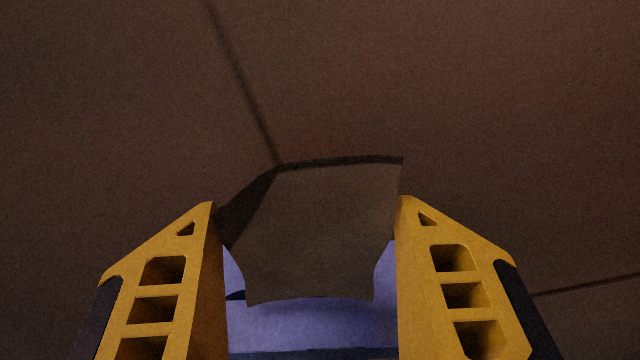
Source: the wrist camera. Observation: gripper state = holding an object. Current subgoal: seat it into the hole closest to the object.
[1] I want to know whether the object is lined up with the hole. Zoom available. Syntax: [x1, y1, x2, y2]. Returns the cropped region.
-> [190, 50, 500, 360]
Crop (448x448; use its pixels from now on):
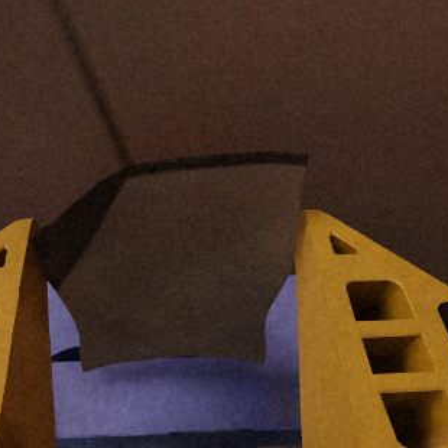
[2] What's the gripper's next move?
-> Shift the object 10.2 mm left and 6.3 mm away from the camera. Then guide it straight in.
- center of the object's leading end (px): (173, 362)
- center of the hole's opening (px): (141, 349)
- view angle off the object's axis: 20°
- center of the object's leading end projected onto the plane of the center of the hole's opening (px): (173, 367)
